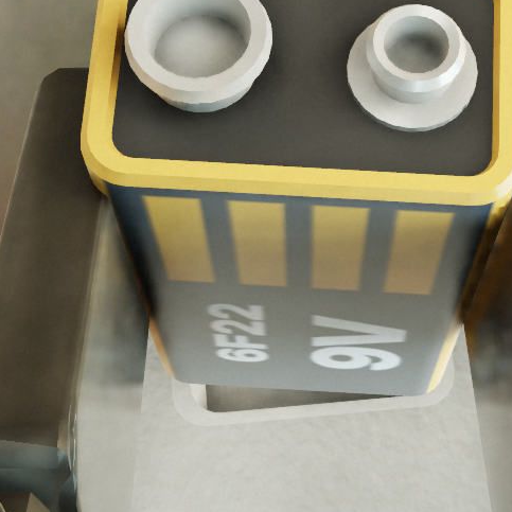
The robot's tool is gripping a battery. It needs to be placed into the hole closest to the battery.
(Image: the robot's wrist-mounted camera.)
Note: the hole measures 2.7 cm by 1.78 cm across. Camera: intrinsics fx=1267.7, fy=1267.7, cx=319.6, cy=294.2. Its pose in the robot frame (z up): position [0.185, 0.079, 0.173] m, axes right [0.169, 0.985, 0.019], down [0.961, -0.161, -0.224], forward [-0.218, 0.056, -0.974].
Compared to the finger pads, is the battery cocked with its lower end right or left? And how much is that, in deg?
Right, 1°
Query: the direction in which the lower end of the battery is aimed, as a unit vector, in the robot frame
[0.11, -0.01, -0.99]
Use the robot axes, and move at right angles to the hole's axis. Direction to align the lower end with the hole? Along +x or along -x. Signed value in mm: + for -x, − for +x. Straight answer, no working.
2.6
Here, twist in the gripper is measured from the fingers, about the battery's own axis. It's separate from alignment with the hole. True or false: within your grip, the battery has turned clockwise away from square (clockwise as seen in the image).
True
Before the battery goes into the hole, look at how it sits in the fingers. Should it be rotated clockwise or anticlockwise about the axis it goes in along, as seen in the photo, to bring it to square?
It should be rotated anticlockwise.
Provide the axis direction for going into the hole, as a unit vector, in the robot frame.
[0.00, 0.00, -1.00]
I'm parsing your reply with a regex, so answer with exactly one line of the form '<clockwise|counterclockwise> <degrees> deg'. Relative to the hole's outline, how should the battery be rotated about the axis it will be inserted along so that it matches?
counterclockwise 9 deg
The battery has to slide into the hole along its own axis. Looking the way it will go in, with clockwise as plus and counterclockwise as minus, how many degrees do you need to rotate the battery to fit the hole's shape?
-9°
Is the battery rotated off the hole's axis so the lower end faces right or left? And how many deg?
0°
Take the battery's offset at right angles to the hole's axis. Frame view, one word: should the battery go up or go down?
up
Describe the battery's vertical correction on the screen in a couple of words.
Move it up
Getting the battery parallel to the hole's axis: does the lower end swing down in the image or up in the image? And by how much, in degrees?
Up, 6°
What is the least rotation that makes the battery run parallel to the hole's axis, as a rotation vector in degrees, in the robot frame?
[1, 6, 0]
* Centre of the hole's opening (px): (308, 324)
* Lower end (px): (305, 304)
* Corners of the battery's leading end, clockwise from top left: (174, 213), (447, 228), (443, 400), (157, 383)
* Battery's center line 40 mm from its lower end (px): (306, 101)
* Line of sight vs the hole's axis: 12°
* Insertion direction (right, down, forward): [-0.02, 0.22, 0.97]
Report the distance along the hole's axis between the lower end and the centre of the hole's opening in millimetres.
Unclear from nearly end-on: about 20 to 35 mm. A side view would settle it.
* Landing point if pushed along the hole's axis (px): (304, 348)
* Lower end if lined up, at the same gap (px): (311, 276)
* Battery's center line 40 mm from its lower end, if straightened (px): (311, 165)
